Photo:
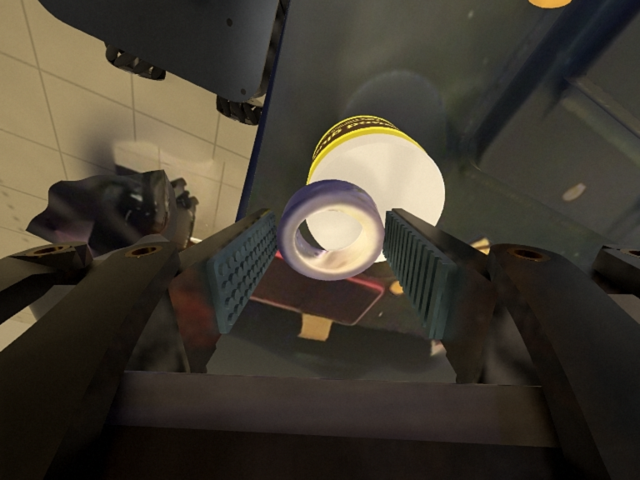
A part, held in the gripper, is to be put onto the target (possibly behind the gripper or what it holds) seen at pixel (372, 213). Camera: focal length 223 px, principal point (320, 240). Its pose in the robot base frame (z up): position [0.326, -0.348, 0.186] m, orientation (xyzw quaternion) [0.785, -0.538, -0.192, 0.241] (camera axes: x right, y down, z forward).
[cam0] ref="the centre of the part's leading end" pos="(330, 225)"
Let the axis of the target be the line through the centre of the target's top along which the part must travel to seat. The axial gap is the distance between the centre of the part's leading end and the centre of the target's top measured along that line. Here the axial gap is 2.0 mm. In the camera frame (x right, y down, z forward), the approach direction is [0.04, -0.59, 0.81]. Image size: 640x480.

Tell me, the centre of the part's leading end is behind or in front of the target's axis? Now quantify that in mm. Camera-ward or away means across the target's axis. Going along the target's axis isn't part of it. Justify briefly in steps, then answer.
Leading end at (330, 225), target at (372, 213)
Gap along the axis ≈ 2.0 mm
Pushed straight on, it lands at (330, 223)
Its miss has a component of 3.9 px away from the viewer
Scale that way ≈ 1.54 px/mm
Offset = 3.9 / 1.54 = 2.5 mm
Answer: 2.5 mm behind
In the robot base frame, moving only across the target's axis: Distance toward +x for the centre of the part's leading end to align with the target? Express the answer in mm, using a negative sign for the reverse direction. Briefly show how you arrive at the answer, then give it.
Move to the right ≈ 24.1 mm, along [0.53, -0.85, 0.00]
Move away from the viewer ≈ -2.6 mm, along [-0.85, -0.53, 0.00]
x: 24.1 × 0.53 + -2.6 × -0.85 = 15.0 mm
Answer: 15.0
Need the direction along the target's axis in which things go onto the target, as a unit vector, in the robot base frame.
[0.00, 0.00, -1.00]
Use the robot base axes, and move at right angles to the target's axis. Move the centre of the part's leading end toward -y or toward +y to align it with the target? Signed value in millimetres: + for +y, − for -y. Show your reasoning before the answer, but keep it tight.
Move to the right ≈ 24.1 mm, along [0.53, -0.85, 0.00]
Move away from the viewer ≈ -2.6 mm, along [-0.85, -0.53, 0.00]
y: 24.1 × -0.85 + -2.6 × -0.53 = -19.1 mm
Answer: -19.1
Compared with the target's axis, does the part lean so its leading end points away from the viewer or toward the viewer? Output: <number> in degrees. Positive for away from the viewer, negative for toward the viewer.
0
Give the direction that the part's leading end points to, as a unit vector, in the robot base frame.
[-0.01, 0.01, -1.00]
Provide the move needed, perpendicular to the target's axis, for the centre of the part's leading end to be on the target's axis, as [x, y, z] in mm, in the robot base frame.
[14.9, -19.1, 0.0]
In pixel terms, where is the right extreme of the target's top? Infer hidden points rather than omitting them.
(445, 202)
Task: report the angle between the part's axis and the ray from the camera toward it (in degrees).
32
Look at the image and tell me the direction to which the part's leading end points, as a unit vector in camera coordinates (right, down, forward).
[0.03, -0.58, 0.82]
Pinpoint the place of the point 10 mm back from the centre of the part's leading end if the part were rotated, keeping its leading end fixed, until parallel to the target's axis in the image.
(330, 235)
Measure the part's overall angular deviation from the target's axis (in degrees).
1
